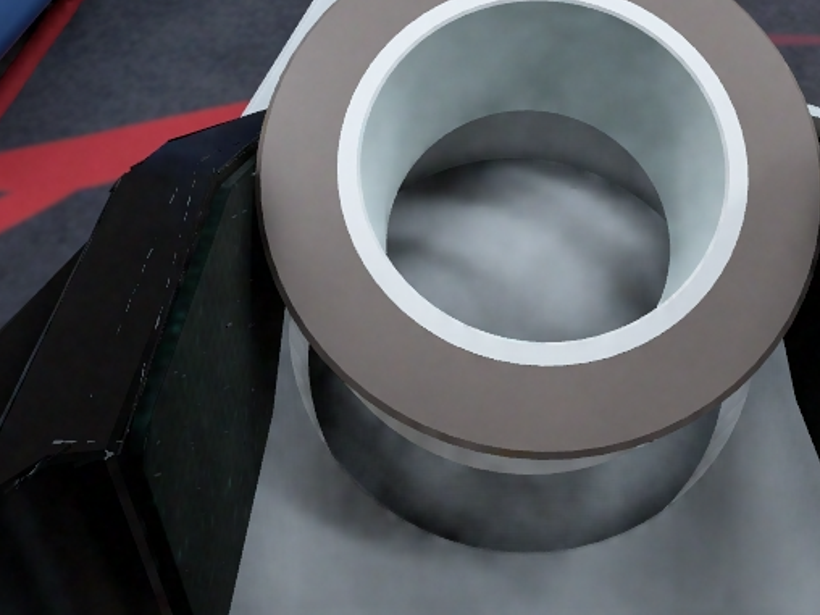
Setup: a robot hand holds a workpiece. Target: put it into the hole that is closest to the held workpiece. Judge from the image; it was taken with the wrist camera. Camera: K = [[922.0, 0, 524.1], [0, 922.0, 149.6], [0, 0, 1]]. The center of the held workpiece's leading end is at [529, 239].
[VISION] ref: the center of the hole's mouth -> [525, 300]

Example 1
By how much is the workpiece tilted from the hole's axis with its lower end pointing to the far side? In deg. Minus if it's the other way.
7
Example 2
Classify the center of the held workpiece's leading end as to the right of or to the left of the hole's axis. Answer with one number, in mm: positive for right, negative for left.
-0.6
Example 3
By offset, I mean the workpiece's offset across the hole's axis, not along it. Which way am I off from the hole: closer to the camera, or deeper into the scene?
Deeper into the scene.
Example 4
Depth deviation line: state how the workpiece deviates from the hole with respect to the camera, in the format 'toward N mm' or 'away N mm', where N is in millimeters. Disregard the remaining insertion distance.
away 4.0 mm
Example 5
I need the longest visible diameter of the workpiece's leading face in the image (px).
445 px
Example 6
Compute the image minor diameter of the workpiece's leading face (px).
427 px
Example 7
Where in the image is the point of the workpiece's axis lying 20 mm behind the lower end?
[541, 177]
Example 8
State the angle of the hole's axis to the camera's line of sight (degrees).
20°
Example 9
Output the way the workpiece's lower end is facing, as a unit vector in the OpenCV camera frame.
[-0.05, 0.37, 0.93]
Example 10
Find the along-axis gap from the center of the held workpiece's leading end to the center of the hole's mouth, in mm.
8.4 mm
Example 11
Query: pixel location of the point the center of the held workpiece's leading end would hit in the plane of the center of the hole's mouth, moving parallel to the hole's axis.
[525, 268]
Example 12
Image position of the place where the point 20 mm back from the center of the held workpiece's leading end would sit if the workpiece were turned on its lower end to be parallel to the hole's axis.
[541, 151]
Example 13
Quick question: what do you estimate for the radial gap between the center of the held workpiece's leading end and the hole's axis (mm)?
4.0 mm
